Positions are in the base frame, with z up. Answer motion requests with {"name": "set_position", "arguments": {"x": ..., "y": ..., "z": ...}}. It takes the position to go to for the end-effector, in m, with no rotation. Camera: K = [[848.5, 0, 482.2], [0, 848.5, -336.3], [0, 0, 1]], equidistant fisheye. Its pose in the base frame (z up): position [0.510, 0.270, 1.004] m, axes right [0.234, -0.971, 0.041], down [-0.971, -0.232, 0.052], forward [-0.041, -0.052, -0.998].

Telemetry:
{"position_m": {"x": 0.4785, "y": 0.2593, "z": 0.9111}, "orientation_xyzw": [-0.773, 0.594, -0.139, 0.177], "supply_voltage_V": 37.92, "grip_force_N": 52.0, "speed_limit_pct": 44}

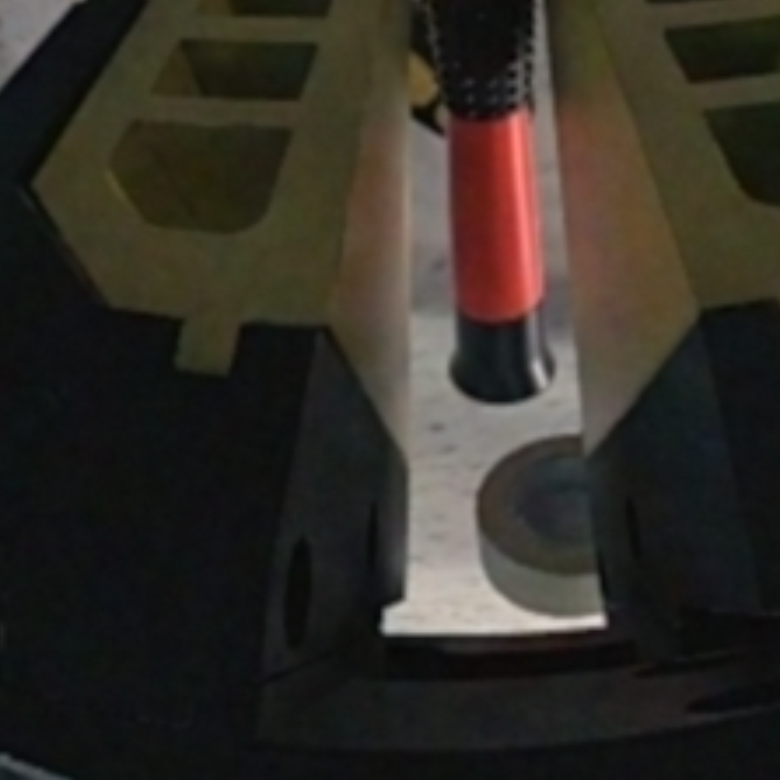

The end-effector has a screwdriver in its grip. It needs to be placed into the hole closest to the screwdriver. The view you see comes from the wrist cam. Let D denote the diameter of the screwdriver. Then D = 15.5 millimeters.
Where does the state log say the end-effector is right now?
{"x": 0.4785, "y": 0.2593, "z": 0.9111}
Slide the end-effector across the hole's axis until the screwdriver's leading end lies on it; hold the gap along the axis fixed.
{"name": "set_position", "arguments": {"x": 0.4813, "y": 0.2497, "z": 0.9167}}
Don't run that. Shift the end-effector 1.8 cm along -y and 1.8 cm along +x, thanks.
{"name": "set_position", "arguments": {"x": 0.4965, "y": 0.2413, "z": 0.9111}}
